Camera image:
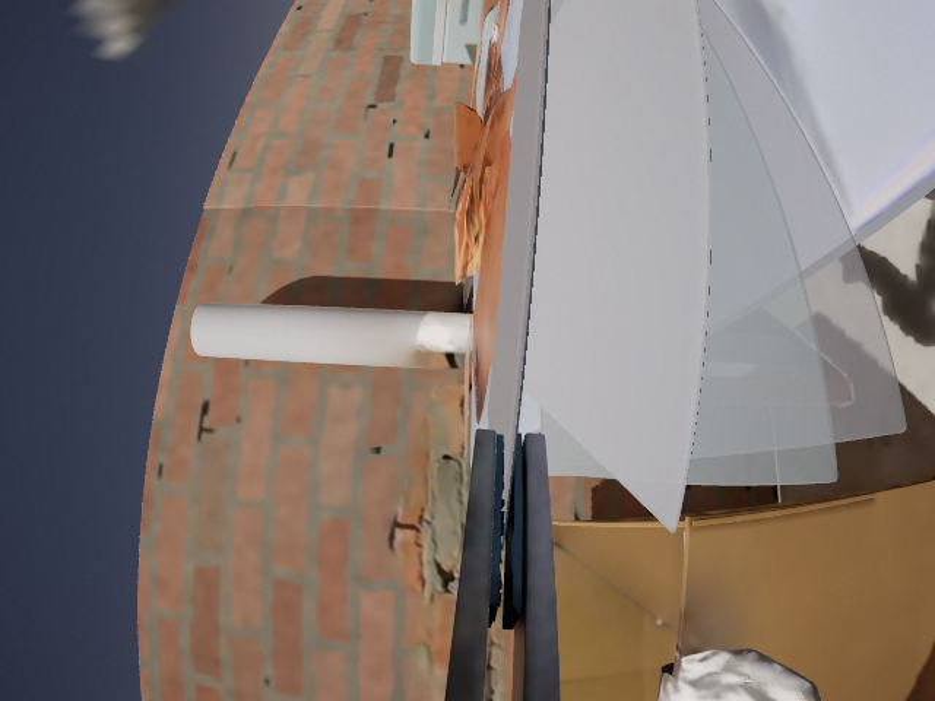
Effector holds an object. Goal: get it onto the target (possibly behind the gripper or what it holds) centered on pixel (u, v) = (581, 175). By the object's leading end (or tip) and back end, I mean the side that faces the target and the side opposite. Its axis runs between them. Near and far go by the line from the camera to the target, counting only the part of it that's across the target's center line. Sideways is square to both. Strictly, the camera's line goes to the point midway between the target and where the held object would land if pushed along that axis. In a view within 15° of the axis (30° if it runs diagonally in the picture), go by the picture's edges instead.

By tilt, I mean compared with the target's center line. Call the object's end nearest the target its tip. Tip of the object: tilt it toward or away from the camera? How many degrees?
Away, 6°
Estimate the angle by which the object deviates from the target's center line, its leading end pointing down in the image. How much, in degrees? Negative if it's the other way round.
0
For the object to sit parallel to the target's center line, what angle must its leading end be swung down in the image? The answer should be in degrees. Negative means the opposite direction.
0
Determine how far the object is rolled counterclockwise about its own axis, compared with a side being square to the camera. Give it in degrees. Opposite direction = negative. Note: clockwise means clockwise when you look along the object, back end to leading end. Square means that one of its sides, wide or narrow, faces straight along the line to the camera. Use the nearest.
14
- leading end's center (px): (521, 175)
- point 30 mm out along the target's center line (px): (512, 167)
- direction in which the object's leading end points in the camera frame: [1.00, 0.09, -0.01]
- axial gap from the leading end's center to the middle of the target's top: 26.1 mm
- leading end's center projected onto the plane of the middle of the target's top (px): (581, 182)
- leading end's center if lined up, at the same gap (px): (522, 168)
